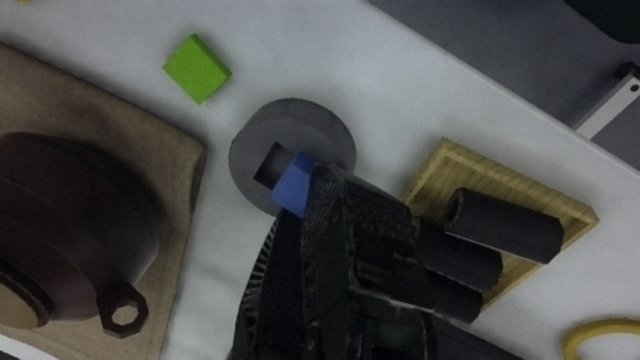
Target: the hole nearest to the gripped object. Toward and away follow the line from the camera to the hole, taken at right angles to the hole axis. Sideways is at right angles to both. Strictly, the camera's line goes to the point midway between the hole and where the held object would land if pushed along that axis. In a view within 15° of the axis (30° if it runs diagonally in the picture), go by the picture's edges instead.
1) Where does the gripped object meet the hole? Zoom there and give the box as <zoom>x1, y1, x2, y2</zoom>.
<zoom>220, 70, 440, 290</zoom>
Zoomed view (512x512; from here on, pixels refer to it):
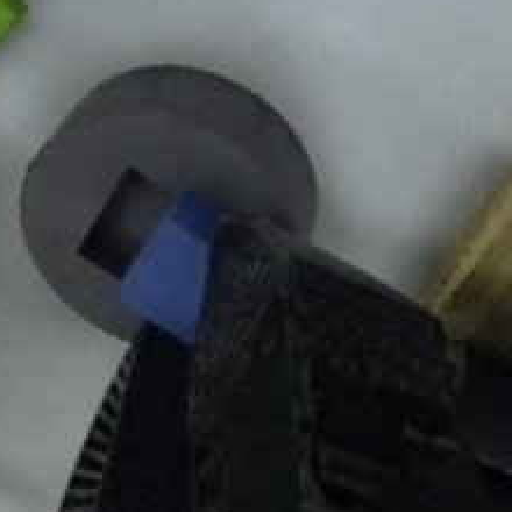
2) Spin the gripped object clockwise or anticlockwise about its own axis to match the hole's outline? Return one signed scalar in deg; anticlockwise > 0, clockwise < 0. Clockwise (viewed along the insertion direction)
1
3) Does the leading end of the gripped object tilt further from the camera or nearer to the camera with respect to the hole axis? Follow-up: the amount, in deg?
1° further
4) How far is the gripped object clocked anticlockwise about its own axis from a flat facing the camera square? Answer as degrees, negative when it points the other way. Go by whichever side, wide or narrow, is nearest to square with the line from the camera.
-13
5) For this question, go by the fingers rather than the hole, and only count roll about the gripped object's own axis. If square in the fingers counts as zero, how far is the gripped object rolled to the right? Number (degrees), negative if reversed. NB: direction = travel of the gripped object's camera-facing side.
1
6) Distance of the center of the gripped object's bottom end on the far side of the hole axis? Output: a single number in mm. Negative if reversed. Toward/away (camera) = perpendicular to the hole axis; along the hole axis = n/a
-5.2
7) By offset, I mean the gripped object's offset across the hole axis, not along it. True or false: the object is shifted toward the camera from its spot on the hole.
True
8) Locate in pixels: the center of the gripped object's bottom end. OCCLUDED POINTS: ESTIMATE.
(207, 258)
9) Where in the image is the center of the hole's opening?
(156, 245)
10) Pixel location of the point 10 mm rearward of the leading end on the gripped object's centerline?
(196, 288)
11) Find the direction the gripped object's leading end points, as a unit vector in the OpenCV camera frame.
[0.20, -0.57, 0.80]
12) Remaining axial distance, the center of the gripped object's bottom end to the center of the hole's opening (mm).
3.2 mm
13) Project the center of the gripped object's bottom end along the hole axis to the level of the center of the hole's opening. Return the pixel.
(211, 249)
